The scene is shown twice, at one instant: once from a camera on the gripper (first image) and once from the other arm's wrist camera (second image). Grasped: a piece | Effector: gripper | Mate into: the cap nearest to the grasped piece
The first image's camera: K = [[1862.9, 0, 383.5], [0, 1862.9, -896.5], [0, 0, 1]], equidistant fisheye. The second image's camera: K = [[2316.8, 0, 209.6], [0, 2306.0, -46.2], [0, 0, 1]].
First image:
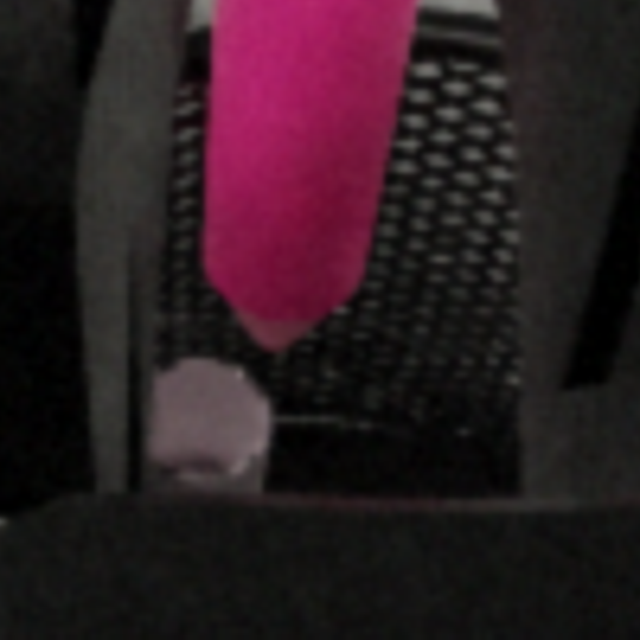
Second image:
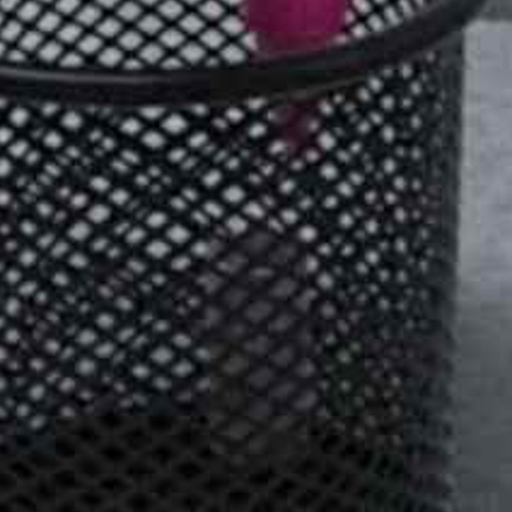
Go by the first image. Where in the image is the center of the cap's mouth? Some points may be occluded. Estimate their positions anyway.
(200, 419)

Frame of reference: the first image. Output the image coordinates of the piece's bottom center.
(273, 339)

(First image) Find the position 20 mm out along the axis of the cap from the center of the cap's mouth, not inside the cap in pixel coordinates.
(205, 355)

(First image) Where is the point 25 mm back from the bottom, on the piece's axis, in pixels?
(285, 243)

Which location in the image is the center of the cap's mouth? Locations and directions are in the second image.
(256, 250)

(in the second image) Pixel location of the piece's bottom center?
(298, 159)

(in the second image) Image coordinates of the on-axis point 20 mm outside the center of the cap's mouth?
(254, 134)

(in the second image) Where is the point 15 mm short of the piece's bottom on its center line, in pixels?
(296, 68)

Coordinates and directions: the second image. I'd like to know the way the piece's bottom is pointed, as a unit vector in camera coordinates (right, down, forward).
[0.03, 0.94, 0.33]

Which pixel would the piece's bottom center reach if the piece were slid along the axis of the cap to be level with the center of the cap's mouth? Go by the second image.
(299, 262)

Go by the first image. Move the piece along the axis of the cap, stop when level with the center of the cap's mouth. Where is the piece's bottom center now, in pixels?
(264, 396)

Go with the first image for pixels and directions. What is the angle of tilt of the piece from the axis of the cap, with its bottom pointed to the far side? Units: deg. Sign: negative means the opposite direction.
0.4

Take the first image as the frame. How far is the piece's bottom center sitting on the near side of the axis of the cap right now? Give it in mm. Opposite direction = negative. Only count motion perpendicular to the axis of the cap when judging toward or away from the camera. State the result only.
-4

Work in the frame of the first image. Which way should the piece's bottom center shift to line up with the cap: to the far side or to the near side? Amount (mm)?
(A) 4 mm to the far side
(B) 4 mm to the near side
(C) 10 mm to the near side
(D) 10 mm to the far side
B

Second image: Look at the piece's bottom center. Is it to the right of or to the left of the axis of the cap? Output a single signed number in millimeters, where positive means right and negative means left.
7

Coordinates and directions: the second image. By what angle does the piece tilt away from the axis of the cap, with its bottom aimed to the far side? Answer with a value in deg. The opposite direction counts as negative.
-0.4
